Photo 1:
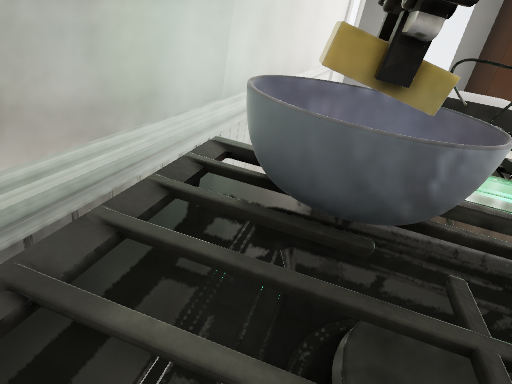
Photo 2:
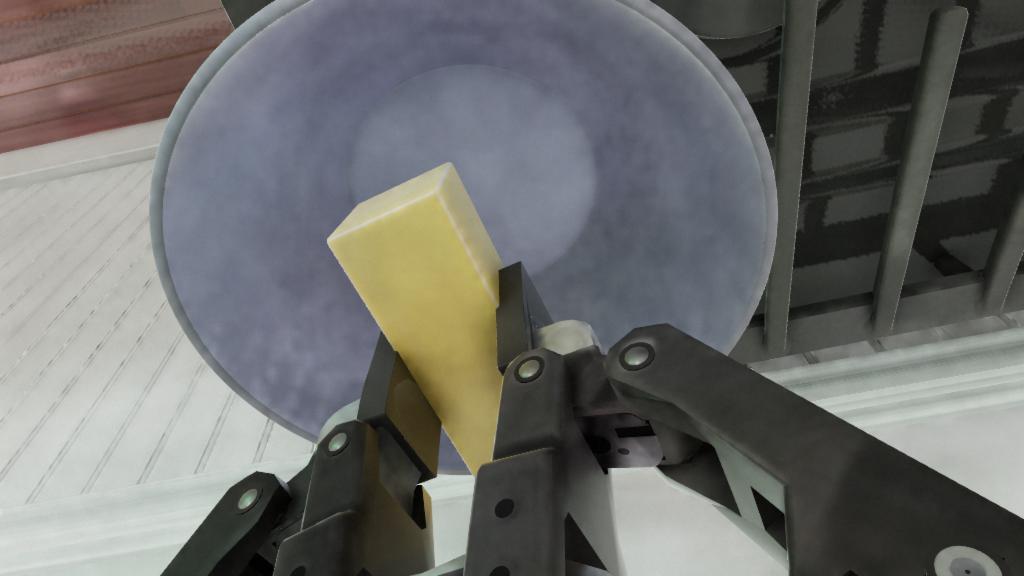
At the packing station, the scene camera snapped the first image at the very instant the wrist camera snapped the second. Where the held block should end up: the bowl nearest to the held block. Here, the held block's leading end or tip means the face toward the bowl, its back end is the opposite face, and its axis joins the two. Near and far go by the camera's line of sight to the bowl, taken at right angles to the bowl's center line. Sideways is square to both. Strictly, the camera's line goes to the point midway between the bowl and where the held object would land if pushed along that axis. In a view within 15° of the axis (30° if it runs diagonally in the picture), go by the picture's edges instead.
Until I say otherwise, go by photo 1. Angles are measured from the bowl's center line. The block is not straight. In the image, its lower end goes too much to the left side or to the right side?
left
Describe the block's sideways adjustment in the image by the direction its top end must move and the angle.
Left, 13°
